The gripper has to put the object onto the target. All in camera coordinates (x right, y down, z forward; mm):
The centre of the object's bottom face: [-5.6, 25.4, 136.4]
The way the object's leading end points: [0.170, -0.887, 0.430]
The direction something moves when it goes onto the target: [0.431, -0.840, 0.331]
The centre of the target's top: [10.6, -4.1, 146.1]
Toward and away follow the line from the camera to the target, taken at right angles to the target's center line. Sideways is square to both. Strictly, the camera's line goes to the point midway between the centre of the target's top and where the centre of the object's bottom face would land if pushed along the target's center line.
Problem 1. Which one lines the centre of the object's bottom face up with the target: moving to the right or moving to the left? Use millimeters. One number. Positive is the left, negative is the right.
-1.0

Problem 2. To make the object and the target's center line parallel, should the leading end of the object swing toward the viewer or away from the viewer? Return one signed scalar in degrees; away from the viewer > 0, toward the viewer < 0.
-6

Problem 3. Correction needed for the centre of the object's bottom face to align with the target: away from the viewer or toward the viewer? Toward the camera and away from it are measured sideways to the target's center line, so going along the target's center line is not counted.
toward

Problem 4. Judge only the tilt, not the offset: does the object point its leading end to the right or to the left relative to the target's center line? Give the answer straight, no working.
left
